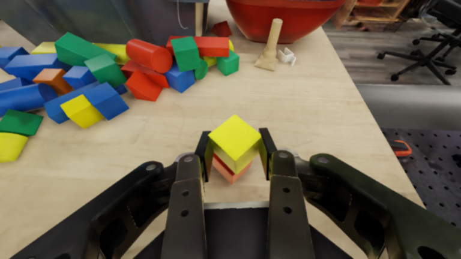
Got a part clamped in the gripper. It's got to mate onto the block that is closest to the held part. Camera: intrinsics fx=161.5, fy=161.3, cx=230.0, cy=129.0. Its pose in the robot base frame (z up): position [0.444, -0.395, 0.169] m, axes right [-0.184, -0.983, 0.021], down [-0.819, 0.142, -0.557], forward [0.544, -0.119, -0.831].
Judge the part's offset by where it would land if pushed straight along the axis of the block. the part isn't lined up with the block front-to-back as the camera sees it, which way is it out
forward, toward the camera
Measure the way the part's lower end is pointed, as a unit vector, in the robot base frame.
[-0.02, -0.08, -1.00]
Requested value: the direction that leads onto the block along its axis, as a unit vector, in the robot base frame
[0.00, 0.00, -1.00]
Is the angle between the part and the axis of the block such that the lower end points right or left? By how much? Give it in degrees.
5° right
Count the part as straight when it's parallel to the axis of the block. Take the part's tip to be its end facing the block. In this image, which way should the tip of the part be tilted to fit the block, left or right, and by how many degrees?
Left, 5 degrees
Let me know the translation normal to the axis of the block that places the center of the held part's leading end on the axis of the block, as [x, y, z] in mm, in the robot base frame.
[2.7, 2.6, 0.0]
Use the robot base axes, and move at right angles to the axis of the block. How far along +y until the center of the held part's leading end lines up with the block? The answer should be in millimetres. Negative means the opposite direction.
+3
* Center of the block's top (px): x=232, y=154
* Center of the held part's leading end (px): x=236, y=152
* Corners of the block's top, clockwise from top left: x=210, y=153, x=232, y=135, x=255, y=154, x=232, y=176
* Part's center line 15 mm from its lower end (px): x=235, y=144
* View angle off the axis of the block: 25°
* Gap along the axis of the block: 8 mm
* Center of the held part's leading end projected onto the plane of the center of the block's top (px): x=235, y=156
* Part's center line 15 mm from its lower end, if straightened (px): x=237, y=144
